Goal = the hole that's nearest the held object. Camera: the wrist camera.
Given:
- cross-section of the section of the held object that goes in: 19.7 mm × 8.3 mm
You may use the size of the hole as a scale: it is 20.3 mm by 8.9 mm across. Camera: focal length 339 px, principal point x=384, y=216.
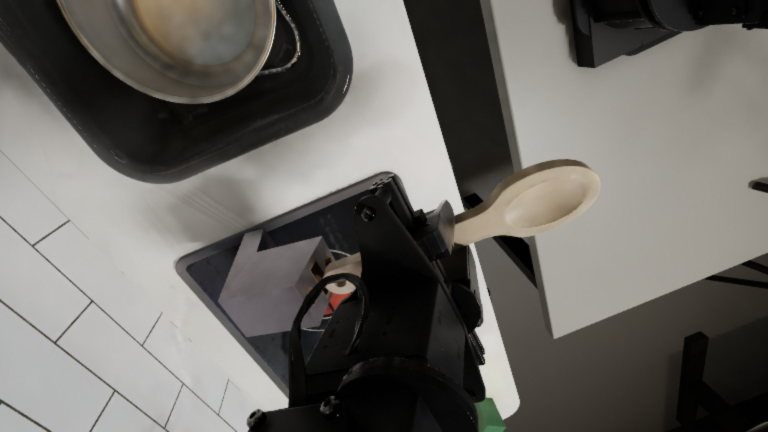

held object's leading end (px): x=326, y=283
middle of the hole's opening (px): x=321, y=278
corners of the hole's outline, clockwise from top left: x=315, y=260, x=330, y=285, x=326, y=295, x=310, y=270
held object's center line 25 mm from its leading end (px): x=362, y=268
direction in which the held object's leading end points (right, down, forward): [-0.88, 0.38, 0.28]
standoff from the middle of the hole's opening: 3 mm
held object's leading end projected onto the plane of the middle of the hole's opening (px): x=322, y=283
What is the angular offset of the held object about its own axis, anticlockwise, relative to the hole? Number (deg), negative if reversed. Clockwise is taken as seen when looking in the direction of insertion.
+4
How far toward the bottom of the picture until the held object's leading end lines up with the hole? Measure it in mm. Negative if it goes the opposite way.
-3
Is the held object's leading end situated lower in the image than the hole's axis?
yes
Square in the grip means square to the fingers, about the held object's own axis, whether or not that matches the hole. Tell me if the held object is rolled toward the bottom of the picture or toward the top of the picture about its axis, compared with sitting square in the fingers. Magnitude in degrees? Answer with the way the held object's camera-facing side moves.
11° down
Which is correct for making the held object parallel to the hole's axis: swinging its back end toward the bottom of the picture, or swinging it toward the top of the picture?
down
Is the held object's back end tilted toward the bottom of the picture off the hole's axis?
no
